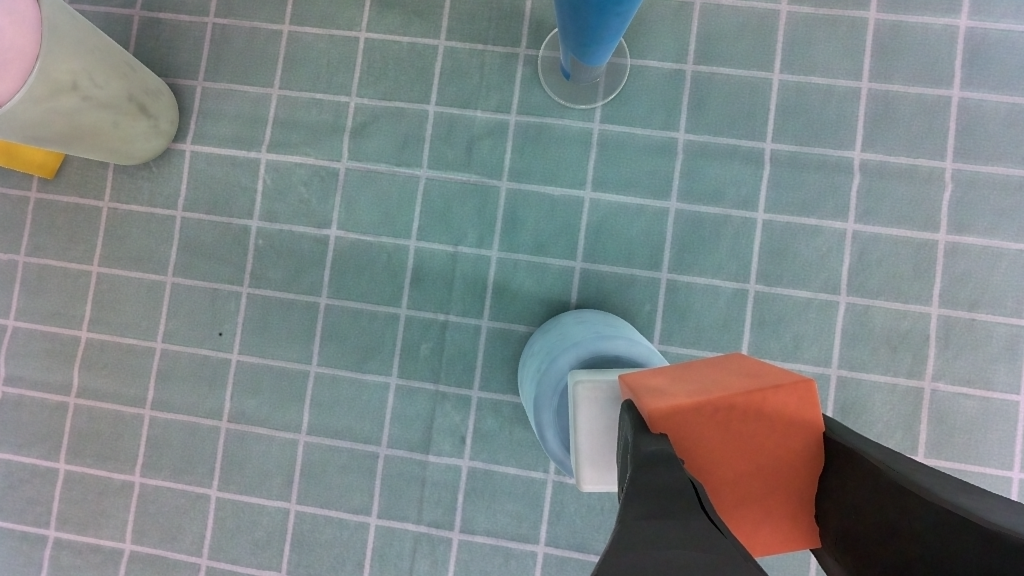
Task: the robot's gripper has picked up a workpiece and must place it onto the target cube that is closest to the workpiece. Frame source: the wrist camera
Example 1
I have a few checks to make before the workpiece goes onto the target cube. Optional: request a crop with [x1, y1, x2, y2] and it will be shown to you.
[500, 216, 860, 576]
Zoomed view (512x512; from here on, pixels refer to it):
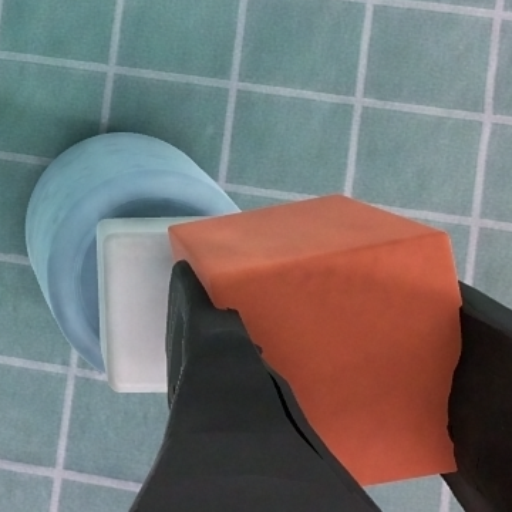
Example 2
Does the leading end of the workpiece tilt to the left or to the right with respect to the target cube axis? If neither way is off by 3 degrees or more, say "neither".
neither
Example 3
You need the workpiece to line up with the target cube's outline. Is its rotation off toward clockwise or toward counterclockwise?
It's off toward counterclockwise.
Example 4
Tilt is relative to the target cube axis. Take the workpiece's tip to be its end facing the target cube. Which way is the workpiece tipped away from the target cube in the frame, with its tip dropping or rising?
rising
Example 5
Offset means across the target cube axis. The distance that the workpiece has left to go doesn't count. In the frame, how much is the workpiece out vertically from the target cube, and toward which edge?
6.3 mm, toward the top edge
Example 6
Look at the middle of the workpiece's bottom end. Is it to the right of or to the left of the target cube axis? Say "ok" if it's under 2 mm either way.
Right
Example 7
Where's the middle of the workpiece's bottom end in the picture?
(269, 293)
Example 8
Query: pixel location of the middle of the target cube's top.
(185, 314)
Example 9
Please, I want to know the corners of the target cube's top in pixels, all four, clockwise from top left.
(105, 236), (259, 233), (266, 393), (111, 394)
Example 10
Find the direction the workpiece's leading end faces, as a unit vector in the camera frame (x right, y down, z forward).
[0.05, -0.02, 1.00]
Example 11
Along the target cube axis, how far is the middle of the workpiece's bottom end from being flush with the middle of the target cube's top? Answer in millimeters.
6.7 mm
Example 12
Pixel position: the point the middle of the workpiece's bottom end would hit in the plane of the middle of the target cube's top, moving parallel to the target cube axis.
(258, 285)
